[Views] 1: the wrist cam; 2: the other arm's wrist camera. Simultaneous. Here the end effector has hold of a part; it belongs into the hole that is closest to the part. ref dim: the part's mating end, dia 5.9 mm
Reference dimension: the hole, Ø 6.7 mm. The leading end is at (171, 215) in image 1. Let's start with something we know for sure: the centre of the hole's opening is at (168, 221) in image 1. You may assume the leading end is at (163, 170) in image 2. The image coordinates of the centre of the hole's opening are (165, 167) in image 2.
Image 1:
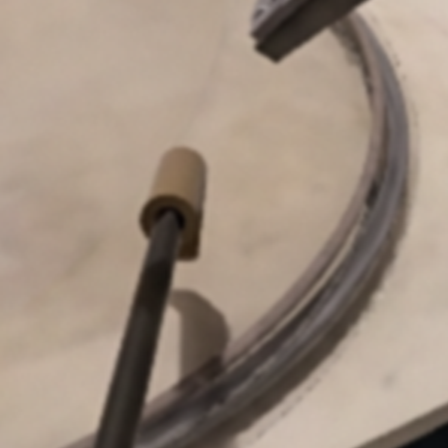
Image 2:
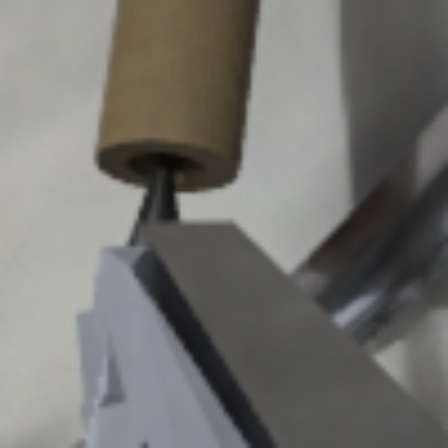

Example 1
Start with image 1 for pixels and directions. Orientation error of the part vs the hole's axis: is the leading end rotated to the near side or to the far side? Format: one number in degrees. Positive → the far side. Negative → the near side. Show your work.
Leading end at (171, 215)
50 mm back along its center line: (137, 352)
If it were straight, that would be at (145, 314)
The difference has a component of 40.3 px to the far side
At about 5.52 px/mm, that's 40.3 / 5.52 = 7.3 mm
Its back end leans asin(7.3 / 50) = 8° that way, so its leading end points to the near side
Final answer: -8
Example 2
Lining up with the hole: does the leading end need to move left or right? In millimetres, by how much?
left, 0.1 mm
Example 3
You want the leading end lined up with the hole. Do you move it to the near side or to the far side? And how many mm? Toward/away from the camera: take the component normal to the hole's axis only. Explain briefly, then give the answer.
Image 1: leading end at (171, 215), hole at (168, 221)
Image 2: leading end at (163, 170), hole at (165, 167)
Let g be the gap along the axis, d the offset away from image 1's camera, and s the offset to the right in image 1
s ≈ 0.1 mm
In image 1 it looks -1.5 mm out along the axis: 0.33 g + 0.94 d = -1.5
In image 2 it looks 0.3 mm out along the axis: 0.93 g + 0.36 d - 0.05 s = 0.3
Solving: g = 1.1 mm, d = -2.0 mm
Final answer: far side, 2.0 mm
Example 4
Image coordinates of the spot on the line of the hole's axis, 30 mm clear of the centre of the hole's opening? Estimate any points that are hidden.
(154, 275)
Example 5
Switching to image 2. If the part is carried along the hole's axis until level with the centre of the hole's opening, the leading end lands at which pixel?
(164, 159)
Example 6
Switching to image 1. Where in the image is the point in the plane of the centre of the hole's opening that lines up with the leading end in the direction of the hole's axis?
(171, 213)
